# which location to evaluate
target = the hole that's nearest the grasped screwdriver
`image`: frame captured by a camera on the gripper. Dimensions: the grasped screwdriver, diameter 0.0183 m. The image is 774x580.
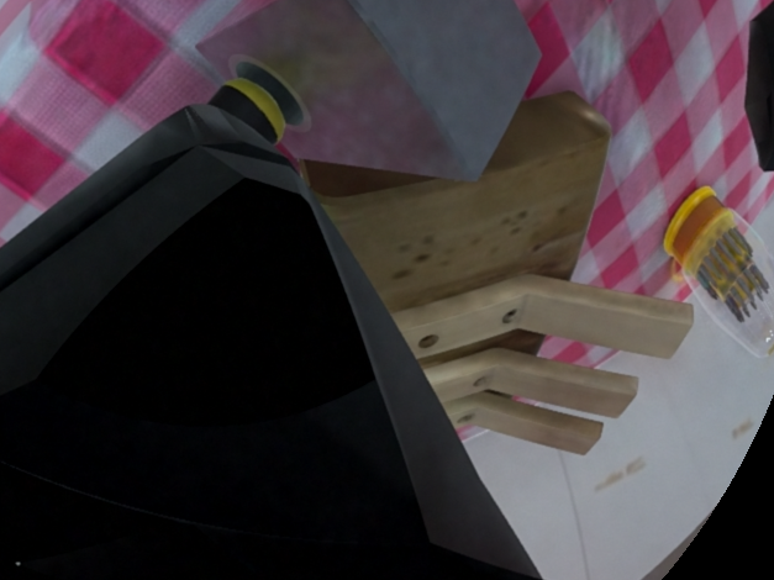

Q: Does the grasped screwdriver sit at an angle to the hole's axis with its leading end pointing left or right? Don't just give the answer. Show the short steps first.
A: Leading end at (263, 100)
10 mm back along its center line: (234, 129)
If it were straight, that would be at (236, 130)
The difference has a component of 2.5 px left
At about 4.4 px/mm, that's 2.5 / 4.4 = 0.6 mm
Its rear end leans asin(0.6 / 10) = 3° that way, so its leading end points right
Answer: Right

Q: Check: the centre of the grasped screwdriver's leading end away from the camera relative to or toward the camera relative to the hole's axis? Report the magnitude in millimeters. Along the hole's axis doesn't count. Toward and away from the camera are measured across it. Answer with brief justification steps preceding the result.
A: Leading end at (263, 100), hole at (268, 94)
Gap along the axis ≈ 0.4 mm
Pushed straight in, it lands at (265, 99)
Its miss has a component of 6.2 px away from the camera
Scale that way ≈ 1.53 px/mm
Offset = 6.2 / 1.53 = 4.1 mm
Answer: Away, 4.1 mm
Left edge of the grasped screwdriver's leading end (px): (239, 75)
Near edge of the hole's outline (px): (280, 81)
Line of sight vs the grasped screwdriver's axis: 69°
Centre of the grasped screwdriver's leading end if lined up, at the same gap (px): (267, 95)
